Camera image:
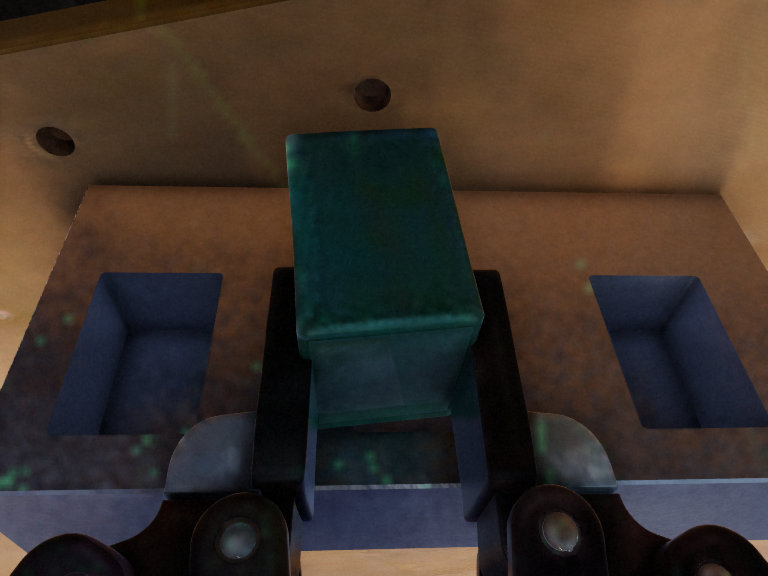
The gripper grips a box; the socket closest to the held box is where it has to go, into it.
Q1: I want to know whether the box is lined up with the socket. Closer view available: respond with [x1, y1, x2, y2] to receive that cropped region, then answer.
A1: [120, 106, 590, 576]
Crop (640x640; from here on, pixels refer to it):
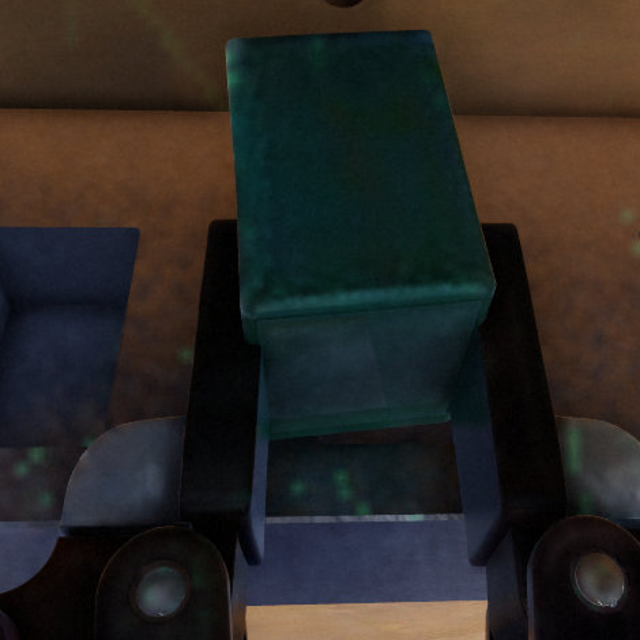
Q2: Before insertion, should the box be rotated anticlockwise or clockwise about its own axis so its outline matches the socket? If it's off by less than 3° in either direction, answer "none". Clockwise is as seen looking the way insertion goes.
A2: Clockwise
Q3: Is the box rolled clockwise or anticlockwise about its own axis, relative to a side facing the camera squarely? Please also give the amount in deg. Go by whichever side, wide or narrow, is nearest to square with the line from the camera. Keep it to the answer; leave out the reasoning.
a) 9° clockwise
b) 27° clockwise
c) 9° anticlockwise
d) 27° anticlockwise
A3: c
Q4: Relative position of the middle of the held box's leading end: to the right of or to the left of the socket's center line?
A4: Left
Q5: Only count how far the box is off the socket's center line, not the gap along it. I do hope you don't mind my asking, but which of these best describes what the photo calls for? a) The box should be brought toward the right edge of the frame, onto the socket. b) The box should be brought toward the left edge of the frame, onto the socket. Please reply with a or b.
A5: a
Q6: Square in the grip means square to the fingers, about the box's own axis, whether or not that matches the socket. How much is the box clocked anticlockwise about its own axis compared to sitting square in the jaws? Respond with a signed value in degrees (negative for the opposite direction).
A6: 5
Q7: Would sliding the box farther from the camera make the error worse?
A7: No
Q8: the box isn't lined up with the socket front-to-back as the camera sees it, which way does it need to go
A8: back, away from the camera
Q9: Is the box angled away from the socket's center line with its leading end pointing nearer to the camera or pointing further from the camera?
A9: Further
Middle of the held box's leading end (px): (340, 311)
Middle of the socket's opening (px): (403, 324)
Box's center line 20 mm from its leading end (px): (343, 237)
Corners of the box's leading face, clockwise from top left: (246, 215), (406, 202), (452, 425), (260, 445)
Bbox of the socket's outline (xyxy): [314, 228, 509, 444]
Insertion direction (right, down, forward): [-0.05, 0.65, 0.76]
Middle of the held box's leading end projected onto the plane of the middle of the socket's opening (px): (339, 331)
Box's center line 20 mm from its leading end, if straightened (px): (345, 226)
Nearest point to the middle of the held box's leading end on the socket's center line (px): (406, 305)
